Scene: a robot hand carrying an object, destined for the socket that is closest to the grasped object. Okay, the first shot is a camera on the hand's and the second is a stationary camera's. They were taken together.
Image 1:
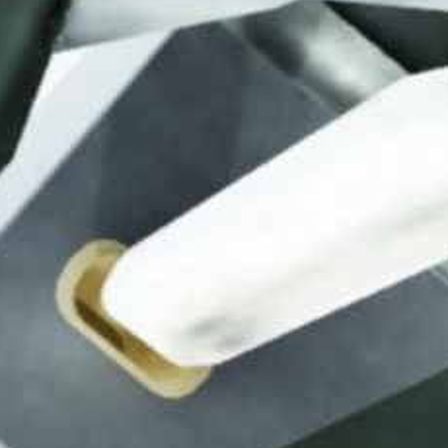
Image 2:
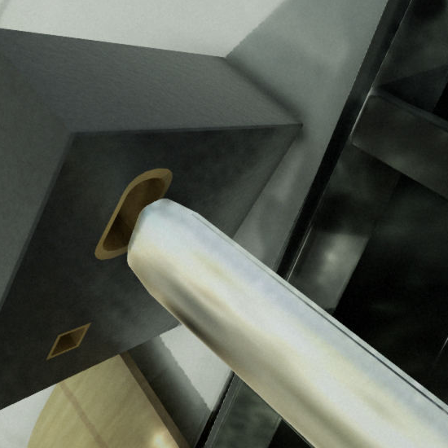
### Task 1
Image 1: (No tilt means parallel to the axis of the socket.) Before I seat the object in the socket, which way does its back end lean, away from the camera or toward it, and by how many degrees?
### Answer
Toward the camera, by 4 degrees.

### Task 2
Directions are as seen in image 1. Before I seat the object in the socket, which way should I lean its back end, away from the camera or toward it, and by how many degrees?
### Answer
Away from the camera, by 4 degrees.

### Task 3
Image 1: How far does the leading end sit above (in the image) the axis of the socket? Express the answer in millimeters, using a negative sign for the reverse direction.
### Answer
-0.2

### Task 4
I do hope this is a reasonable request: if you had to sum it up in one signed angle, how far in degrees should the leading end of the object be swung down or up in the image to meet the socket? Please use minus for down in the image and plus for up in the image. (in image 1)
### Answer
+9°

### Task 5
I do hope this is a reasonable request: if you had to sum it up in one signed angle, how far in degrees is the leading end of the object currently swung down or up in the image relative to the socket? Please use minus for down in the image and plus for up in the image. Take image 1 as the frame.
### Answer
-9°

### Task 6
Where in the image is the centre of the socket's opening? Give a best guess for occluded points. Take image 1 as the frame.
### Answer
(140, 319)

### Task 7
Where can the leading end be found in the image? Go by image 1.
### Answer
(152, 318)

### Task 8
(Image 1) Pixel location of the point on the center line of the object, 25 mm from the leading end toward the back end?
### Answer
(224, 278)

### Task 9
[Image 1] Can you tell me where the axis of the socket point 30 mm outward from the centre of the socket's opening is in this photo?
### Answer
(244, 304)

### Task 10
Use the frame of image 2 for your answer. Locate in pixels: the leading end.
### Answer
(142, 227)

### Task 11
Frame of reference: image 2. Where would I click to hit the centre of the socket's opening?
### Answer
(133, 215)

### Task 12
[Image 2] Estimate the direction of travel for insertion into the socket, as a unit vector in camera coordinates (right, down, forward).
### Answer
[-0.66, -0.60, 0.46]

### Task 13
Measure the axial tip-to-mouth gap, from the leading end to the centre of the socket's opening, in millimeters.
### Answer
3.6

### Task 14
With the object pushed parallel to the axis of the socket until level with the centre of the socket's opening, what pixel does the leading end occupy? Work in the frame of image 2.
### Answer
(133, 216)

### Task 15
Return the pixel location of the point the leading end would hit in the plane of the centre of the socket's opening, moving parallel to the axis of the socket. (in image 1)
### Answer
(140, 320)

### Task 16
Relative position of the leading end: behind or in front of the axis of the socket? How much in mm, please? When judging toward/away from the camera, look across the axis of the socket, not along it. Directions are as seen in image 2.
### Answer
0.0 mm
